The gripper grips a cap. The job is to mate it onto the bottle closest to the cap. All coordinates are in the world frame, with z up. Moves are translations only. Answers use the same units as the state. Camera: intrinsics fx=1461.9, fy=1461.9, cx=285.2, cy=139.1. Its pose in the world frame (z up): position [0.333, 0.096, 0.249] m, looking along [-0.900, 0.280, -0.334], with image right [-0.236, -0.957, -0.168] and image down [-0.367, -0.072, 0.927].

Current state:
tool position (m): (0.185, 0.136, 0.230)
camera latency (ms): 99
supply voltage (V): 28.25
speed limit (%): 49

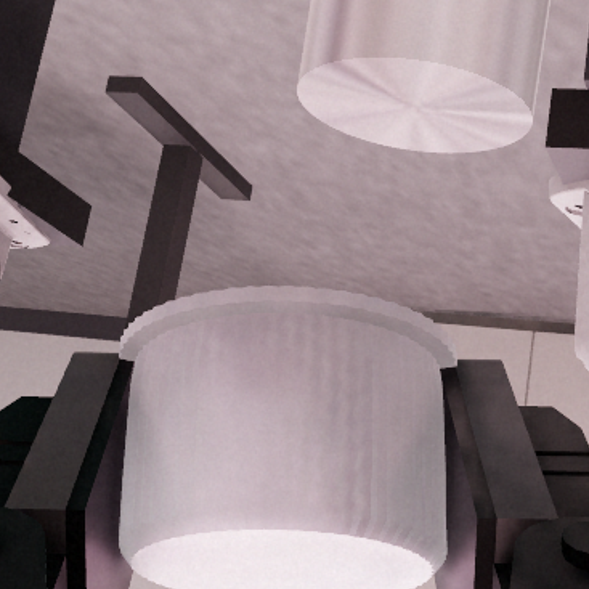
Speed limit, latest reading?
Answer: 49%
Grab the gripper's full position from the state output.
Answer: (0.185, 0.136, 0.230)
